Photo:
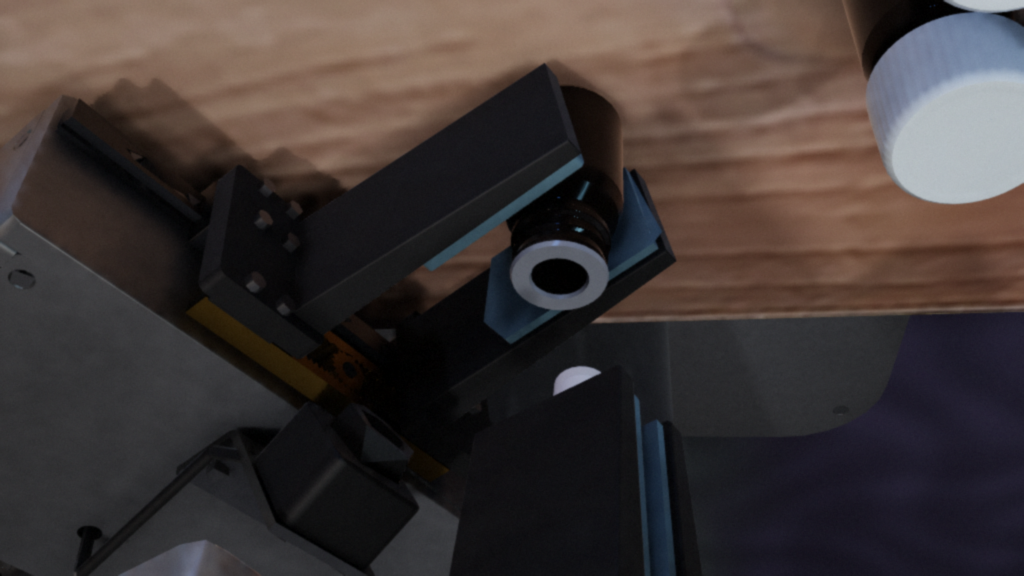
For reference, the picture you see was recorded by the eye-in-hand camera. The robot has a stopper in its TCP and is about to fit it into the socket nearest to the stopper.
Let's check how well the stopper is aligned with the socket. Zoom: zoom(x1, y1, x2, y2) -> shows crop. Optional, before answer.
zoom(440, 200, 710, 470)
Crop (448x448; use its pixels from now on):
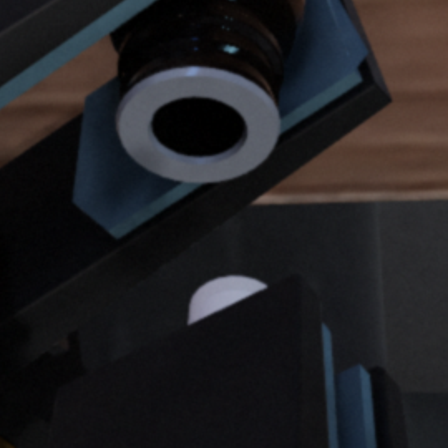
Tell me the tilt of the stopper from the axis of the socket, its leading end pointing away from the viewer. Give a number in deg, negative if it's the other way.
9.4
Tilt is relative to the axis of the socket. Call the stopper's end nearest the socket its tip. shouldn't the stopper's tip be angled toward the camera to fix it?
yes
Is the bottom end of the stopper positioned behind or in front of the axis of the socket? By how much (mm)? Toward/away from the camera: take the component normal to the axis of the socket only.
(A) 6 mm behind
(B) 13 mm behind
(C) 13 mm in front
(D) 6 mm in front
A
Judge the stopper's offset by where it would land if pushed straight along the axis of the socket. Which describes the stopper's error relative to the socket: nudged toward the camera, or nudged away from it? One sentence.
It's nudged away from the camera.
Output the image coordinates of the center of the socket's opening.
(197,131)
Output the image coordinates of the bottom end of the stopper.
(234,308)
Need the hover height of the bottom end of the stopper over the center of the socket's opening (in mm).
21 mm
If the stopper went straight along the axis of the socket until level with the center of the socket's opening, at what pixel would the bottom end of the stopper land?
(237,163)
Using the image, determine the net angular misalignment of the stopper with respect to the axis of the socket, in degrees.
9.5 degrees
